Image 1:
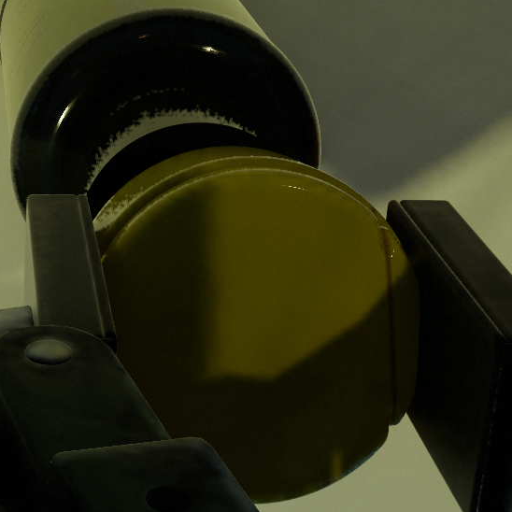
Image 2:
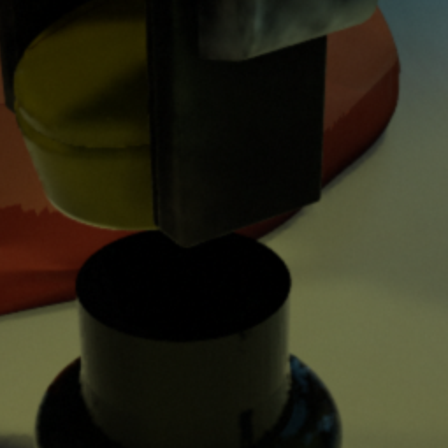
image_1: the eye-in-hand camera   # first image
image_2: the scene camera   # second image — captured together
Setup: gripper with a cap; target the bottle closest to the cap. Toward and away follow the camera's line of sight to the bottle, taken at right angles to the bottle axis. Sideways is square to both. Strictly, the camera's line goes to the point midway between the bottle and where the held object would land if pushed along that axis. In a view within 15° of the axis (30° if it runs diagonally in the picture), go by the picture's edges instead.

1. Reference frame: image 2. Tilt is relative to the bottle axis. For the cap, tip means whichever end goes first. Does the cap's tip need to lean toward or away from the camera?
It needs to lean toward the camera.
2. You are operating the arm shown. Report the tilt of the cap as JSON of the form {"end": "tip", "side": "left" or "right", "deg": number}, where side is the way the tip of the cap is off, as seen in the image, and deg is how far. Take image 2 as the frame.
{"end": "tip", "side": "right", "deg": 11}
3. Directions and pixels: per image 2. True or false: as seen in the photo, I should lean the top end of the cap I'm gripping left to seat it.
False
